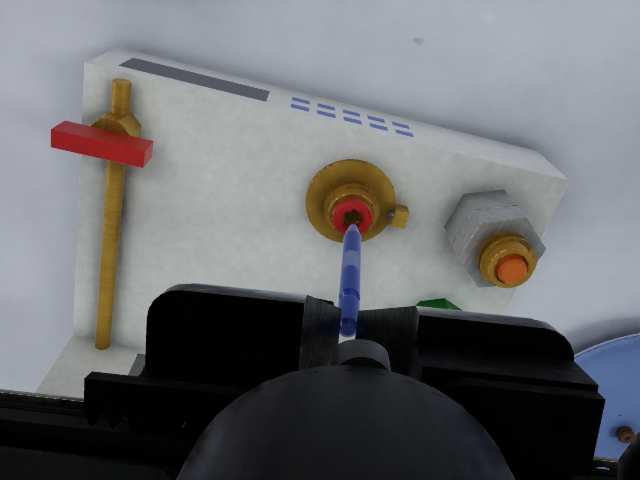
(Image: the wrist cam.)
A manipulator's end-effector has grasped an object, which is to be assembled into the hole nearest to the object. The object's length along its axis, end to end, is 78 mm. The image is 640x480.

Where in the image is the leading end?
(353, 227)
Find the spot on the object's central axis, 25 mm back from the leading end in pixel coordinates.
(351, 253)
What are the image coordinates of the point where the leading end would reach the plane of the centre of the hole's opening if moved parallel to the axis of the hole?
(352, 225)
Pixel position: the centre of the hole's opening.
(352, 220)
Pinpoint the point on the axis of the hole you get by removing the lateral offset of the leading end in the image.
(352, 222)
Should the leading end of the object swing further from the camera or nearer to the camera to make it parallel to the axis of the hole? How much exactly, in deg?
1 deg nearer
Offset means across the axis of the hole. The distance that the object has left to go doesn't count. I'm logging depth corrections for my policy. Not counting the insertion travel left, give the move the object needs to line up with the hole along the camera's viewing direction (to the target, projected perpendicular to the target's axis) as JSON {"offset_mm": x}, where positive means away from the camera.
{"offset_mm": -2.4}
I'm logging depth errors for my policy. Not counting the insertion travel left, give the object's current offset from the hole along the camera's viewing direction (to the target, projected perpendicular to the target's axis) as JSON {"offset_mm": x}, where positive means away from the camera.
{"offset_mm": 2.4}
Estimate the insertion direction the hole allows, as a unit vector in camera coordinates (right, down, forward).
[0.00, -0.46, 0.89]
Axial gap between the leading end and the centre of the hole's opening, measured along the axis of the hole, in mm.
2.3 mm
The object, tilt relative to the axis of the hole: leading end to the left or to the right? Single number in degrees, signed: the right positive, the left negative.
4
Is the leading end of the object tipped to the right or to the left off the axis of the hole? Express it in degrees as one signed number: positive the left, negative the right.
-4
